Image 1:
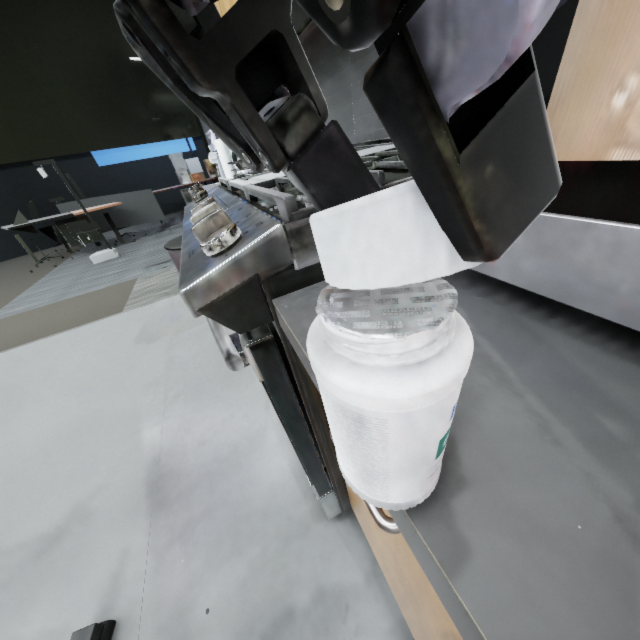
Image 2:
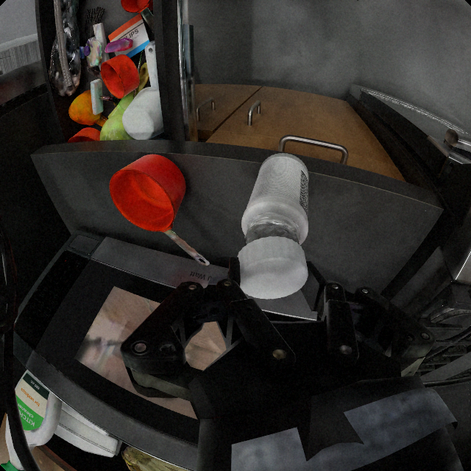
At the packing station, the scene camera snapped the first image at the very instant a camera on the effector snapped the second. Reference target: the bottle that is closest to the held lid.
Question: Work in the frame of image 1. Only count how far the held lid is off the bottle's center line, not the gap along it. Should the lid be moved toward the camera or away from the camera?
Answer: toward the camera
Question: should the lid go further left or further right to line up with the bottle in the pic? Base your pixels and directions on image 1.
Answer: further left
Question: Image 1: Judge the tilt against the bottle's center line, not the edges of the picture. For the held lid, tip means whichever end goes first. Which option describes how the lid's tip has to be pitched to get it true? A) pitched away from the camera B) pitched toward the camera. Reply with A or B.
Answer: A
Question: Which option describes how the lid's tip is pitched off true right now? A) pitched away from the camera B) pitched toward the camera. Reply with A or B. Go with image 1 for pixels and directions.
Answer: B
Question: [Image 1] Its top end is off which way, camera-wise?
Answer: Away from the camera.
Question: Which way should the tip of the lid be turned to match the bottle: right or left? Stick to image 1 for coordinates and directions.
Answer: Left
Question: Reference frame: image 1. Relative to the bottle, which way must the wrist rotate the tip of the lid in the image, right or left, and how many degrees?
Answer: Left, 11 degrees
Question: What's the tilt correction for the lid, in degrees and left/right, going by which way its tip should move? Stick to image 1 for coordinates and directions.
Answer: 11° left
